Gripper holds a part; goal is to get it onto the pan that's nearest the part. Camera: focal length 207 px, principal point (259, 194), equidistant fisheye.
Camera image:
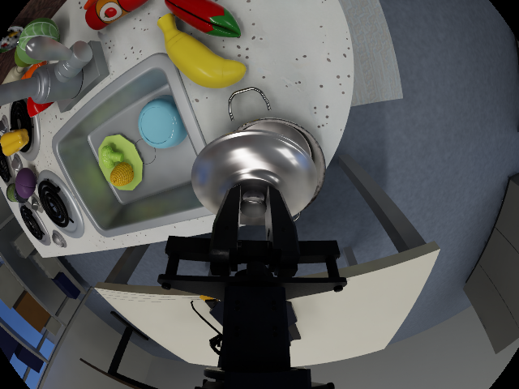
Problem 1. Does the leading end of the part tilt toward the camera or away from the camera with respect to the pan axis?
Toward
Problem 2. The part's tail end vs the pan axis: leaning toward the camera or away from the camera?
Away
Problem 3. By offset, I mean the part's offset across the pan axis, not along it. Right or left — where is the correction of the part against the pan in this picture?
Right
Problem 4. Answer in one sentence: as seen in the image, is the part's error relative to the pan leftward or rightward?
Its error is leftward.
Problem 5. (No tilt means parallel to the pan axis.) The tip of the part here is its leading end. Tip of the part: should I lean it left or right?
Right.
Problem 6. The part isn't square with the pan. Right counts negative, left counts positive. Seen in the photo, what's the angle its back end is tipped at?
-3.7°
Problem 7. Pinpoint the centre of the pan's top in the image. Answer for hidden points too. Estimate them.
(270, 174)
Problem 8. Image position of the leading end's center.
(254, 185)
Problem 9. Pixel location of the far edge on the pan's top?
(265, 220)
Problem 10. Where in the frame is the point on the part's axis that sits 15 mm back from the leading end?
(253, 200)
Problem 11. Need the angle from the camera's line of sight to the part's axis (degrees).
42.7
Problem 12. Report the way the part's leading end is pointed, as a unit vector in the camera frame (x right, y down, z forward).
[0.00, -0.71, 0.71]
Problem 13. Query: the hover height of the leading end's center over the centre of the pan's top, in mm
23.0
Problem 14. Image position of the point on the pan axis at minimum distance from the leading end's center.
(270, 186)
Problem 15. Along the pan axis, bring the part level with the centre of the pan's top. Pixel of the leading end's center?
(256, 174)
